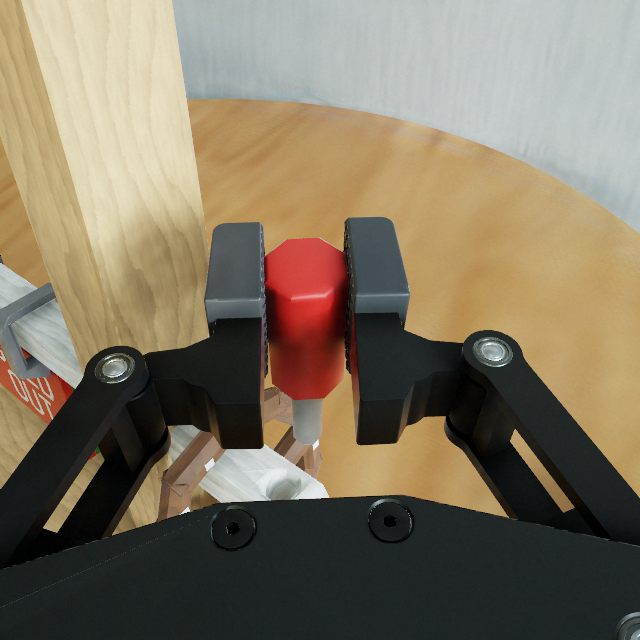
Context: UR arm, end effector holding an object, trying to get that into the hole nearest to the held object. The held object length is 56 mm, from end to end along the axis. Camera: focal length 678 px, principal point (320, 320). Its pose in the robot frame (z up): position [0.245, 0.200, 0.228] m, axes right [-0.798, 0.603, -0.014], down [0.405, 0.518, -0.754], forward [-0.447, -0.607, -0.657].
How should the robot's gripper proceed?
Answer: Swing the object's tail end 11 degrees away from the camera, pivoting on its bottom. Shift the object 6.6 mm left and 2.0 mm toward the camera. Then slide it straight in.
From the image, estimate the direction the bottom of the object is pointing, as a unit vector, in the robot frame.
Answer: [-0.10, -0.17, -0.98]
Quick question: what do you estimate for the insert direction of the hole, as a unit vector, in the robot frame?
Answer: [0.00, 0.00, -1.00]
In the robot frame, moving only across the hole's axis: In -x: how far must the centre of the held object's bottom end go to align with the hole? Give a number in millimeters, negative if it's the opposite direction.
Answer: -6.7
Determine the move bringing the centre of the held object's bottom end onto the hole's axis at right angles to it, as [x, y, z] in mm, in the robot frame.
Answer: [6.7, -1.8, 0.0]
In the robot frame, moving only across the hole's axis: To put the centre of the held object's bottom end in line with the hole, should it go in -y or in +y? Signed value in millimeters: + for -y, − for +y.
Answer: 1.8
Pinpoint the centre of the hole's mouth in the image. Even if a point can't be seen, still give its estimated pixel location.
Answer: (280, 485)
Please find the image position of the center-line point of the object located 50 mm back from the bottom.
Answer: (305, 290)
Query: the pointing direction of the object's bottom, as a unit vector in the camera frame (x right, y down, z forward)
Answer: [-0.01, 0.61, 0.79]
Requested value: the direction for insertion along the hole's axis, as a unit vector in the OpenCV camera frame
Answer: [0.01, 0.75, 0.66]
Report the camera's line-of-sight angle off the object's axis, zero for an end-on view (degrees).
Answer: 28 degrees
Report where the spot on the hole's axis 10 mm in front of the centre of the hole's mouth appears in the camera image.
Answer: (277, 458)
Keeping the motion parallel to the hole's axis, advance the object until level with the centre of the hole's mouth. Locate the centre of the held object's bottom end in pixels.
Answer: (308, 475)
